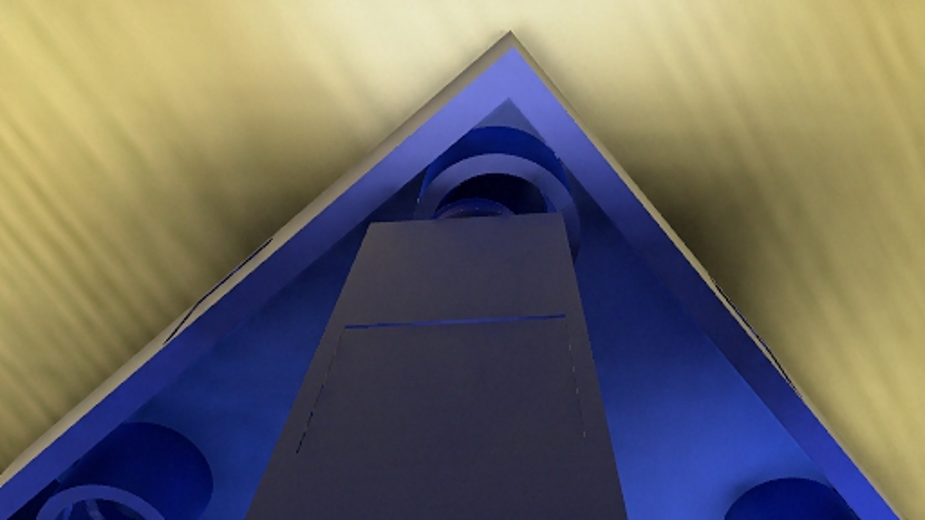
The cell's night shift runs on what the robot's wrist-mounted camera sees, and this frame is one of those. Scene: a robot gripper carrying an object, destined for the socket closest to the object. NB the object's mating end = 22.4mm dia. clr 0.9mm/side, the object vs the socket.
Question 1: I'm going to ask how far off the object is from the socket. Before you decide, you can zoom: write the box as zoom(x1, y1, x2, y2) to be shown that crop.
zoom(310, 50, 780, 520)
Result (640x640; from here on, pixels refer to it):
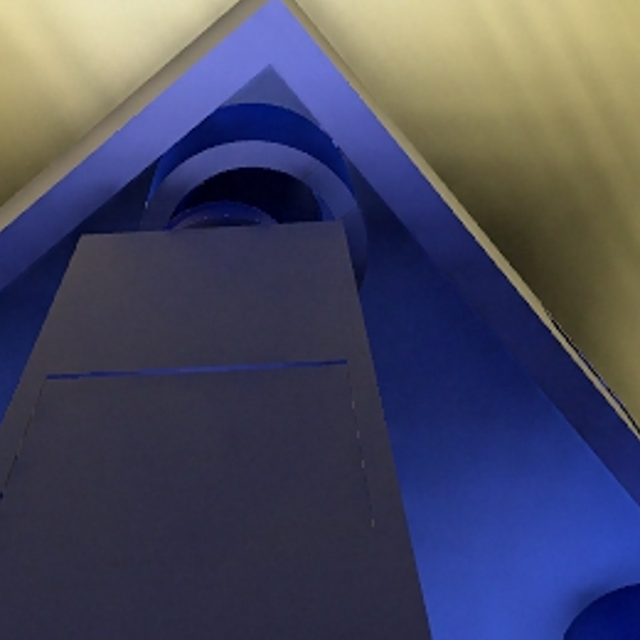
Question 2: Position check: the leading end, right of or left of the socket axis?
left
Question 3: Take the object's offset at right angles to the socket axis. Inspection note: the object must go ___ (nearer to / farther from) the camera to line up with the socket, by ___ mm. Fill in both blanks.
Nearer to, 2 mm
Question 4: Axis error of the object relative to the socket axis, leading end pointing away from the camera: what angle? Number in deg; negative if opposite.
-1
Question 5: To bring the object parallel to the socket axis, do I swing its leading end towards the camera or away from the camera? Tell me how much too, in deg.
1° away
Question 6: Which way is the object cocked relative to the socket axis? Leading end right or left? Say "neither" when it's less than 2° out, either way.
neither
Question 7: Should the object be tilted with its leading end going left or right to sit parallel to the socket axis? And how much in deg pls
0°
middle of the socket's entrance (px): x=251, y=254
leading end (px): x=224, y=269
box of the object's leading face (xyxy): [151, 199, 298, 337]
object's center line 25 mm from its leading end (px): x=218, y=345
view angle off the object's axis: 21°
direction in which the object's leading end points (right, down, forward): [0.04, -0.37, 0.93]
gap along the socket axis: 1 mm
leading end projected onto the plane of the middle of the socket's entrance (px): x=224, y=268
